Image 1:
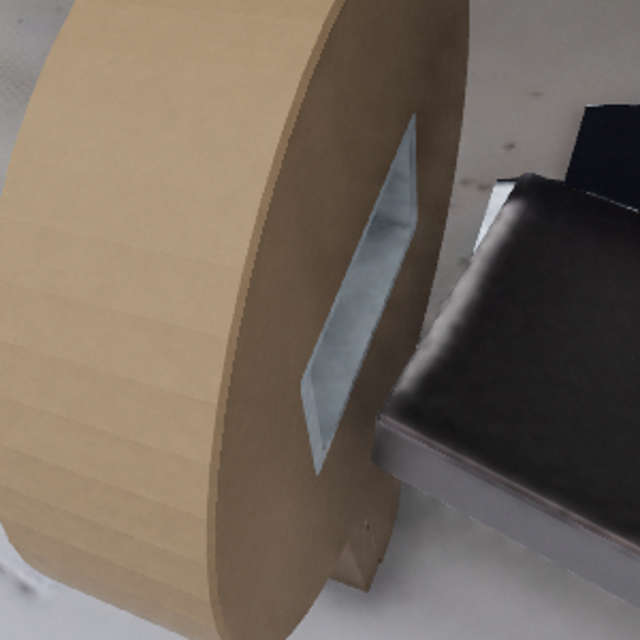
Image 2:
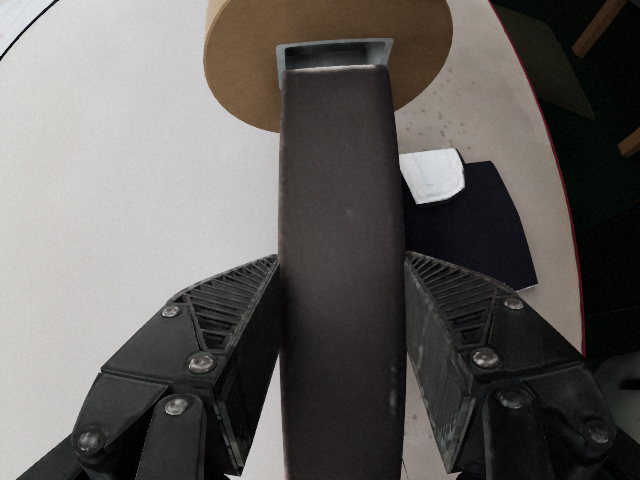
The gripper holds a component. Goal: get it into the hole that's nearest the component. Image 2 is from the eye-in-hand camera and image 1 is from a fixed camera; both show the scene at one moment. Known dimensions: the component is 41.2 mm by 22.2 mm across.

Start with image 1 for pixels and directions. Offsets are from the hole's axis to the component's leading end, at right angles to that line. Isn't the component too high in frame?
No
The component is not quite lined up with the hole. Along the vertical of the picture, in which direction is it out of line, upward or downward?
Downward
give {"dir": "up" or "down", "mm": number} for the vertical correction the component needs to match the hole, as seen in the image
{"dir": "up", "mm": 1.4}
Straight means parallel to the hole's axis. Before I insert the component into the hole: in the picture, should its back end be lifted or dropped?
Lifted
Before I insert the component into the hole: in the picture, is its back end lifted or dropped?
Dropped
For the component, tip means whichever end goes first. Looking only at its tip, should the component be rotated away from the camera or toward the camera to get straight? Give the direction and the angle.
Away from the camera, 2°
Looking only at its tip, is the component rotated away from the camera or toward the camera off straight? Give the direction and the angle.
Toward the camera, 2°
